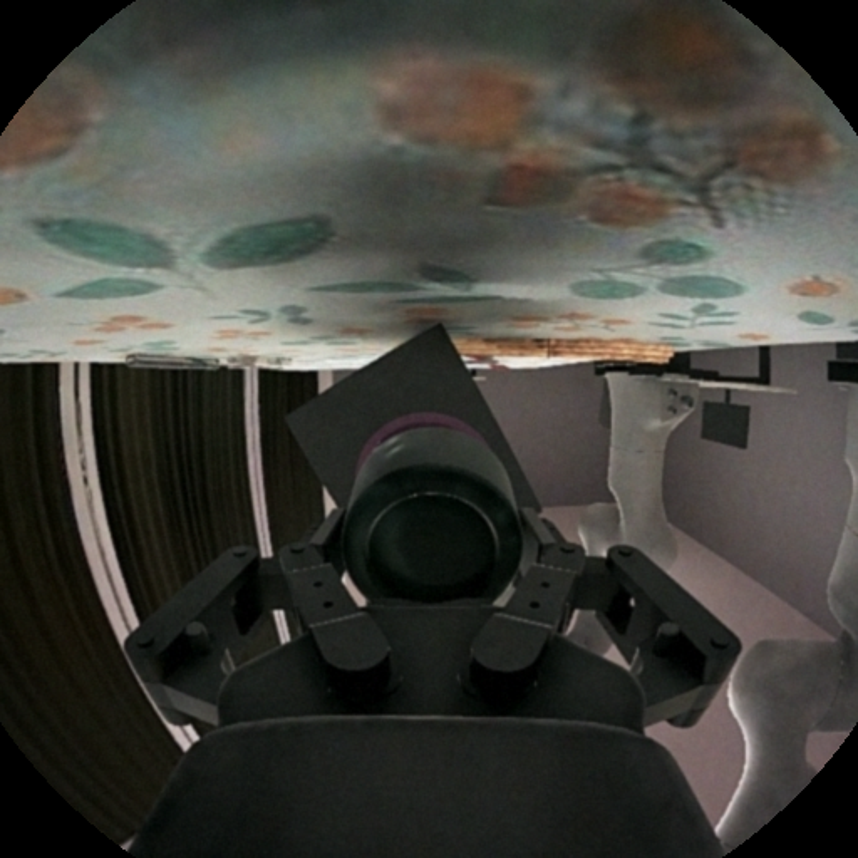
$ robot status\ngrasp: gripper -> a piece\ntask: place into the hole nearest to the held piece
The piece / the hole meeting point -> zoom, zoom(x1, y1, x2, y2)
zoom(300, 350, 600, 650)
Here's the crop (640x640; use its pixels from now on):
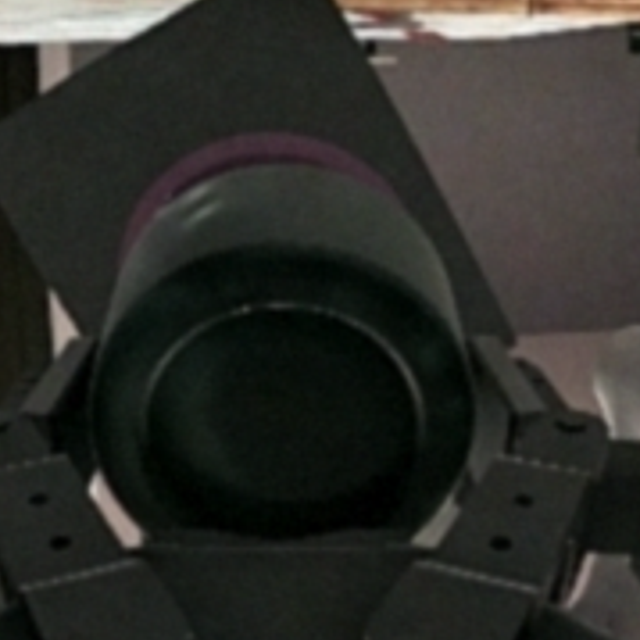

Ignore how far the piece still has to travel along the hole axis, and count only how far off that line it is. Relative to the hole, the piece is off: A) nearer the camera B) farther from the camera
A

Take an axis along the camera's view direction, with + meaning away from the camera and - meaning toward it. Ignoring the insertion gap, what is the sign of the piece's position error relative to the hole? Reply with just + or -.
-

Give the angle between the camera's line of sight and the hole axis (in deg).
17

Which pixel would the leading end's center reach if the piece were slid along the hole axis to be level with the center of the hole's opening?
(284, 273)

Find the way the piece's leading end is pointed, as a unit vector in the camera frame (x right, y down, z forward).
[0.01, -0.14, 0.99]

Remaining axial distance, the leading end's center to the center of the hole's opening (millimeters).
Can't tell exactly at this size: probably 38 to 62 mm. A closer look would settle it.

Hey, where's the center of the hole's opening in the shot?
(270, 287)

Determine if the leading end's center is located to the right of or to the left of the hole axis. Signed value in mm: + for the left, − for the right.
-4

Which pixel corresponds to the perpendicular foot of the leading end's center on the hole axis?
(264, 354)

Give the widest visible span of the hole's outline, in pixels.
269

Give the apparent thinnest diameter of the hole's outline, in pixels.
256

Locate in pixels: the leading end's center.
(282, 336)

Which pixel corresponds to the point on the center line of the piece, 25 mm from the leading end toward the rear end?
(282, 381)
